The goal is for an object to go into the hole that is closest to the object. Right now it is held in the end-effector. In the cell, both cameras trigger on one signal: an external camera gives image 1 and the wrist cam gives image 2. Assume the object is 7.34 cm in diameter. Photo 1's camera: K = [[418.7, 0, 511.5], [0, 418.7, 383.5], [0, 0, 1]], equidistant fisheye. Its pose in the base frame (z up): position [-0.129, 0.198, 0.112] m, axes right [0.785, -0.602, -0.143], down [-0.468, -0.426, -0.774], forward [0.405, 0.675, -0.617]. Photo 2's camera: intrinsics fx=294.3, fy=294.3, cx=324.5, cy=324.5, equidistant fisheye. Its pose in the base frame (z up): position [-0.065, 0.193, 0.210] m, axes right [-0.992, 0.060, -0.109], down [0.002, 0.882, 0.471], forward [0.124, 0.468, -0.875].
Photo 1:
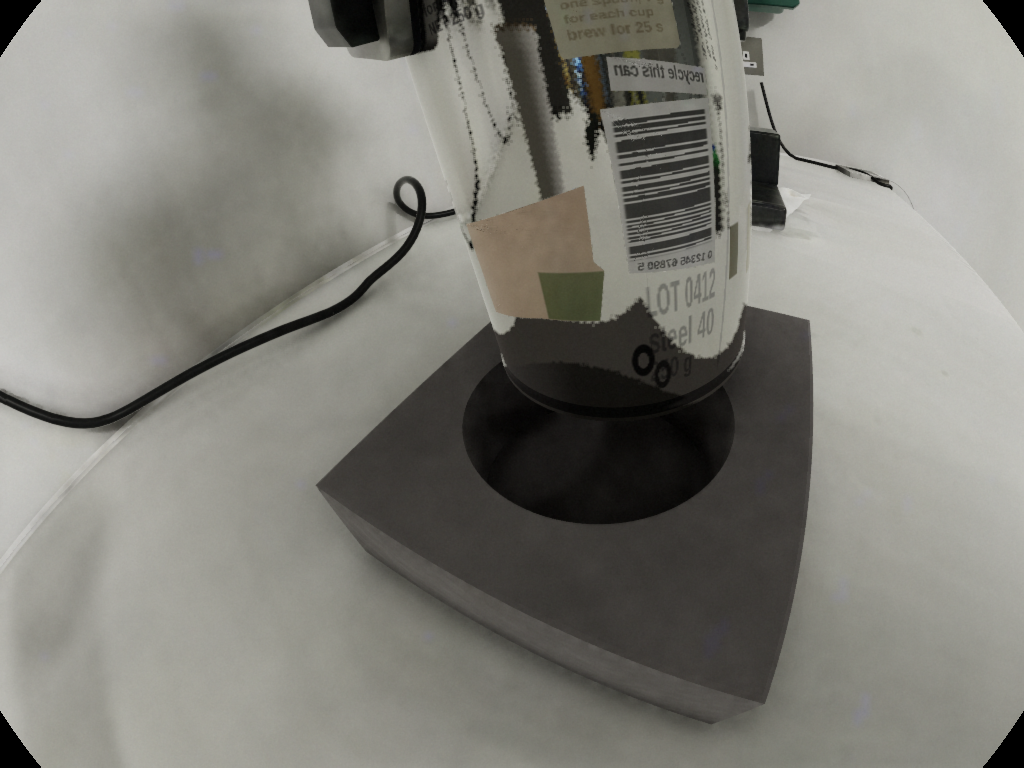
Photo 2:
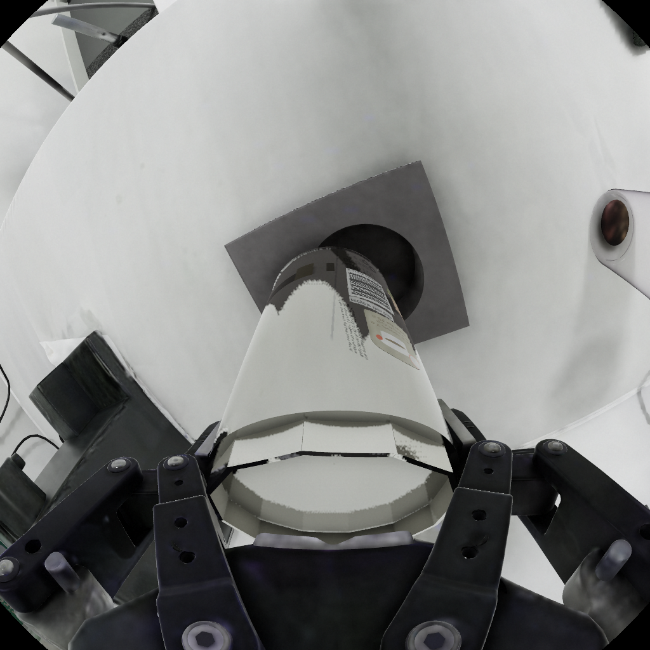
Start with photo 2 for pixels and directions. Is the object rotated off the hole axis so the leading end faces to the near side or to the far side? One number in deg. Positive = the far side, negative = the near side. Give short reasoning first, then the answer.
If it were straight, the object would be seen about 25° from end-on
It's seen about 26° from end-on
Its rear end leans 26 - 25 = 1° to the far side, so its leading end points to the near side
=> -1
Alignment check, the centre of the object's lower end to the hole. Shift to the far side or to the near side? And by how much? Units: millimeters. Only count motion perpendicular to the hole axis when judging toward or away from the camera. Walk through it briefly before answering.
Photo 2: leading end at (330, 304), hole at (365, 282)
Photo 1: leading end at (621, 330), hole at (598, 405)
Let g be the gap along the axis, d the offset away from photo 2's camera, and s the offset to the right in photo 2
s ≈ -20.6 mm
In photo 2 it looks 12.1 mm out along the axis: 0.34 g + 0.93 d + 0.15 s = 12.1
In photo 1 it looks 22.2 mm out along the axis: 0.74 g + 0.52 d - 0.43 s = 22.2
Solving: g = 8.8 mm, d = 13.1 mm
=> 13.1 mm to the near side
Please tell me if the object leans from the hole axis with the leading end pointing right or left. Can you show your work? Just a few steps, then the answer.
Leading end at (330, 304)
50 mm back along its center line: (331, 350)
If it were straight, that would be at (320, 348)
The difference has a component of 10.8 px right
At about 2.13 px/mm, that's 10.8 / 2.13 = 5.1 mm
Its rear end leans asin(5.1 / 50) = 6° that way, so its leading end points left
=> Left
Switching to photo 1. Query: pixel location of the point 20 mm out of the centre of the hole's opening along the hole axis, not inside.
(597, 343)
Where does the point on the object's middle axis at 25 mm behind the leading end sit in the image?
(612, 254)
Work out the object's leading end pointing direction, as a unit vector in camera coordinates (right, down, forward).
[0.24, 0.74, 0.63]
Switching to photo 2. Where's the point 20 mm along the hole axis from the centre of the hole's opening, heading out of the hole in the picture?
(366, 294)
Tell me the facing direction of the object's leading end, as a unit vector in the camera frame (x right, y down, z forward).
[0.01, -0.50, 0.87]
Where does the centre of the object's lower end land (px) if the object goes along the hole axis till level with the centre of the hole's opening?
(331, 298)
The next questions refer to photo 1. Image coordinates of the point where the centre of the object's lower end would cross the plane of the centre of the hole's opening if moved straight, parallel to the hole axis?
(621, 354)
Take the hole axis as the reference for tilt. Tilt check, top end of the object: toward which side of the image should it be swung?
Right
